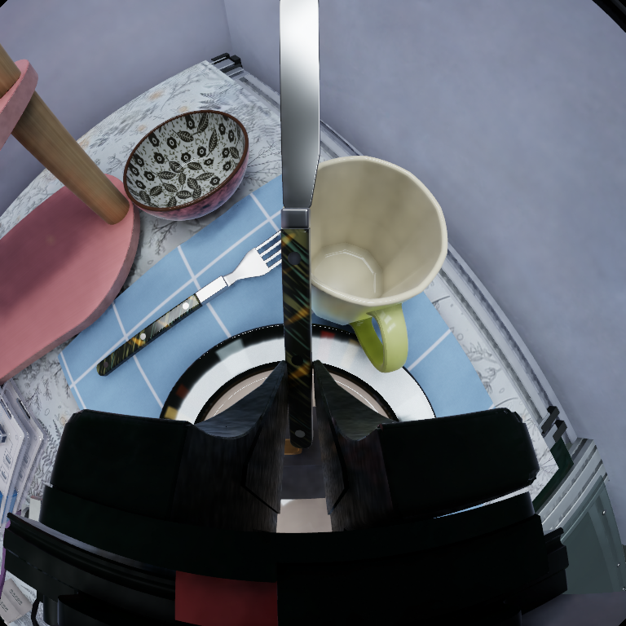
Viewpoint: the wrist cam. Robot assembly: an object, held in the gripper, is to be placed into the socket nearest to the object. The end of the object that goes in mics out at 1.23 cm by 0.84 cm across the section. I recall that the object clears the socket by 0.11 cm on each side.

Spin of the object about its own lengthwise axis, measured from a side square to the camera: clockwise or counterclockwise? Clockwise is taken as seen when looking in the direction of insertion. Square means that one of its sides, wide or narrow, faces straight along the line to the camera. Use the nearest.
clockwise

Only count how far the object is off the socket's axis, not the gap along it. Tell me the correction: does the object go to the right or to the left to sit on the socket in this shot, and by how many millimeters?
To the left, 9.0 millimeters

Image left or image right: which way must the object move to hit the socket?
Image left

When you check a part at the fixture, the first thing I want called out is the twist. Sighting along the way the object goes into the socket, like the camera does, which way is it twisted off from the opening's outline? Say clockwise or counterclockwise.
clockwise

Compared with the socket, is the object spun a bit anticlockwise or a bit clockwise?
clockwise

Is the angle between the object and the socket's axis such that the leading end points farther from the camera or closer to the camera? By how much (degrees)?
1 degree farther

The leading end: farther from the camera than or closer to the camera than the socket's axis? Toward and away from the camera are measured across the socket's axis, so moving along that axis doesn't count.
closer

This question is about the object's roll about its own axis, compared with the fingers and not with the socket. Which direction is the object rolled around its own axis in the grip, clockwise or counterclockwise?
clockwise

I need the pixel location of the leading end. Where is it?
(301, 444)

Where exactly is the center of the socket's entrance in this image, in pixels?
(286, 446)

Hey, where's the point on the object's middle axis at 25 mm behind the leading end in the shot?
(300, 412)

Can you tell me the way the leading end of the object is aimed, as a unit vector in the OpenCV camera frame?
[0.00, 0.93, 0.37]

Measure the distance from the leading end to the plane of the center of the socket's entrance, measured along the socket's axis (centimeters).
0.37

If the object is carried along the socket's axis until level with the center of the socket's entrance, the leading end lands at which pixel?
(301, 448)
